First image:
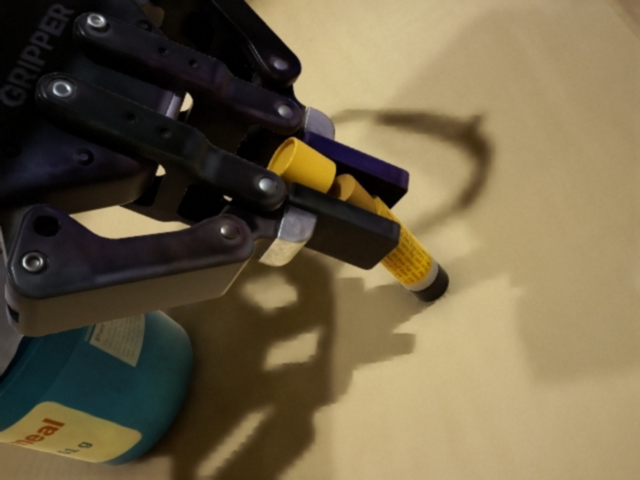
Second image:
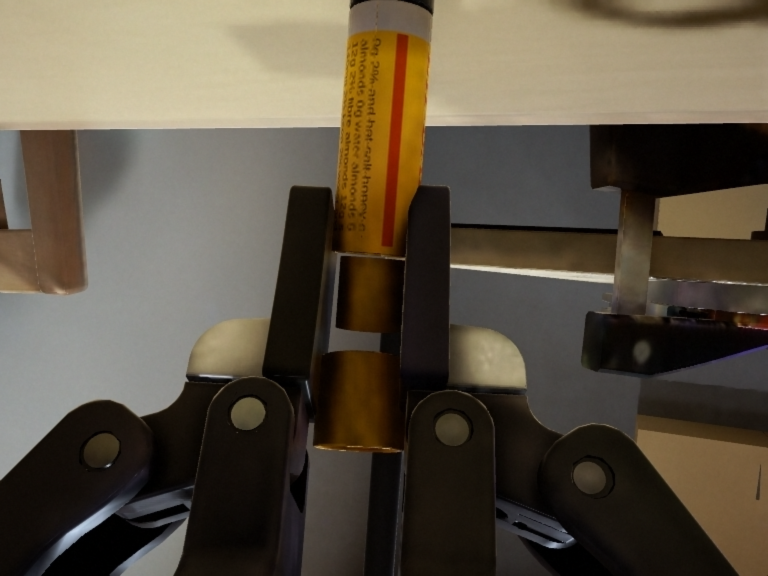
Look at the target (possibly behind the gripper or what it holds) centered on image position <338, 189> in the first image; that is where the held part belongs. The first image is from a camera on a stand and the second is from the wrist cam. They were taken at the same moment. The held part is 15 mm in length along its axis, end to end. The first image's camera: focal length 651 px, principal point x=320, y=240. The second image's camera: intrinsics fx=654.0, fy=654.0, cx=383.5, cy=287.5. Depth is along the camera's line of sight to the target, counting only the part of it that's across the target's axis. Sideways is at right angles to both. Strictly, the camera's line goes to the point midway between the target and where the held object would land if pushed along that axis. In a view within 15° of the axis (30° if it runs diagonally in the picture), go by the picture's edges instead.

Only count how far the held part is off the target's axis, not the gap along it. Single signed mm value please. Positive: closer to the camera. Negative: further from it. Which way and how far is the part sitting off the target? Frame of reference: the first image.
-2.1
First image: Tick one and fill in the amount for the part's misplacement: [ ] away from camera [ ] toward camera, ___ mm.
Away from camera, 2.1 mm
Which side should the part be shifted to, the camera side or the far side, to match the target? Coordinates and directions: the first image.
The camera side, 2.1 mm.
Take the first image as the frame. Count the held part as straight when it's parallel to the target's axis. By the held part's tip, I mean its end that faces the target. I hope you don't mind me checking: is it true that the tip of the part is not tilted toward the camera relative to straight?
No
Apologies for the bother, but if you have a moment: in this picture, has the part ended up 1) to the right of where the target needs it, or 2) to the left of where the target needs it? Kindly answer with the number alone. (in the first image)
2
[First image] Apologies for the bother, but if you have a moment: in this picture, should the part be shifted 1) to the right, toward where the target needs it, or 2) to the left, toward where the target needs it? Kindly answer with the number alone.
1
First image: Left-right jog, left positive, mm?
-2.7 mm
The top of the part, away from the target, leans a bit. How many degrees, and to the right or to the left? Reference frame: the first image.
13° to the left
